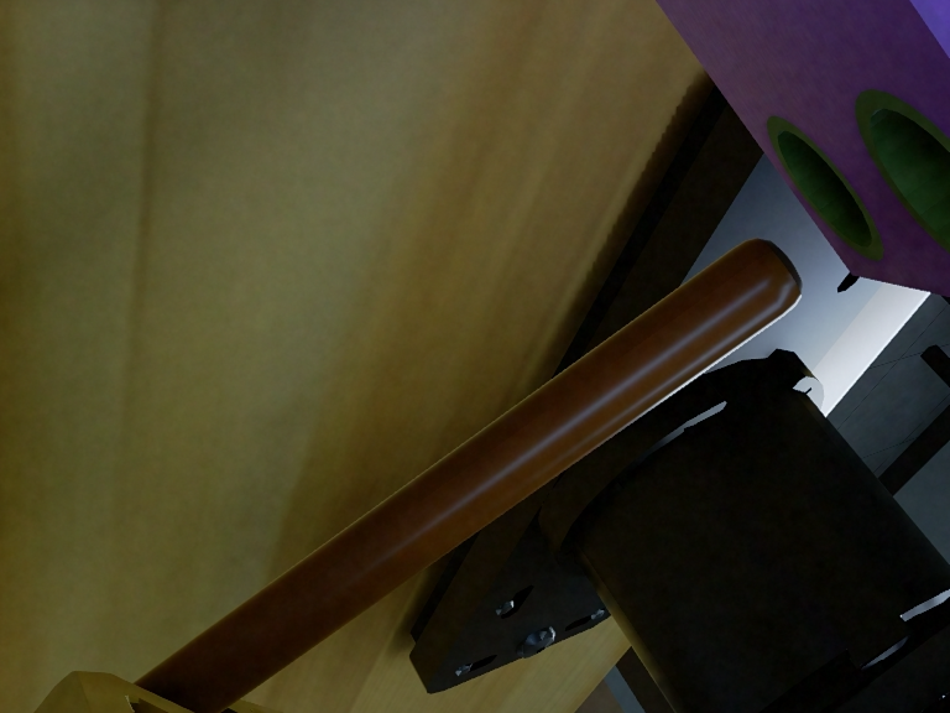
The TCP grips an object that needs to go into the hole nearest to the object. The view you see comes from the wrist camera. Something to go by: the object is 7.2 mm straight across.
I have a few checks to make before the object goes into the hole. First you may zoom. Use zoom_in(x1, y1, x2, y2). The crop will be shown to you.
zoom_in(450, 0, 950, 500)
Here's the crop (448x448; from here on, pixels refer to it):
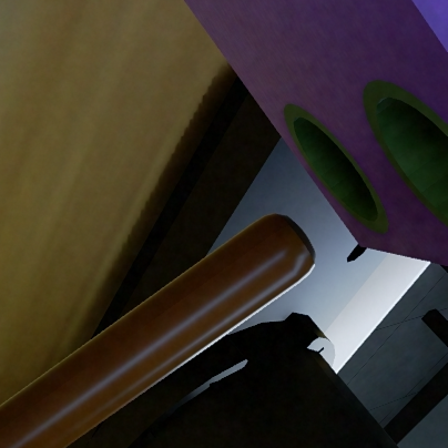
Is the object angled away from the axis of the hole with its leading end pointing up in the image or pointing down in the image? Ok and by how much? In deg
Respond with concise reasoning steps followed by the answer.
Leading end at (302, 233)
30 mm back along its center line: (51, 413)
If it were straight, that would be at (53, 417)
The difference has a component of 5.0 px up in the image
At about 10.11 px/mm, that's 5.0 / 10.11 = 0.5 mm
Its tail end leans asin(0.5 / 30) = 1° that way, so its leading end points down in the image
Answer: Down, 1 degree
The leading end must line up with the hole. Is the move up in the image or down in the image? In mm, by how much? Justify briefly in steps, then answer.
Leading end at (302, 233), hole at (334, 169)
Gap along the axis ≈ 4.6 mm
Pushed straight in, it lands at (342, 204)
Its miss has a component of 32.7 px down in the image
Scale that way ≈ 10.83 px/mm
Offset = 32.7 / 10.83 = 3.0 mm
Answer: Up, 3.0 mm
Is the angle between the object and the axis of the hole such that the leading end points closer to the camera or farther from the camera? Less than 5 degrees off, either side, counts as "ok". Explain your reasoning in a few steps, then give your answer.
Leading end at (302, 233)
30 mm back along its center line: (51, 413)
If it were straight, that would be at (53, 417)
The difference has a component of 0.4 px farther from the camera
At about 1.39 px/mm, that's 0.4 / 1.39 = 0.3 mm
Its tail end leans asin(0.3 / 30) = 1° that way, so its leading end points closer to the camera
Answer: ok
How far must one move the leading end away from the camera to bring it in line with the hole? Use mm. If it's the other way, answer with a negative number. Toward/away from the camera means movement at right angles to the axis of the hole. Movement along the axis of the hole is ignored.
-5.7
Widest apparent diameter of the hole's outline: 131 px
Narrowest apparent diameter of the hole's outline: 32 px
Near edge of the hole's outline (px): (347, 158)
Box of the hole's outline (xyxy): [293, 116, 377, 221]
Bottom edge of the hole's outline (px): (375, 221)
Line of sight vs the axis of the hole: 76 degrees
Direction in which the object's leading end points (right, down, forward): [0.80, -0.59, -0.11]
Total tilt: 1 degree
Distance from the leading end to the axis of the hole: 6.5 mm
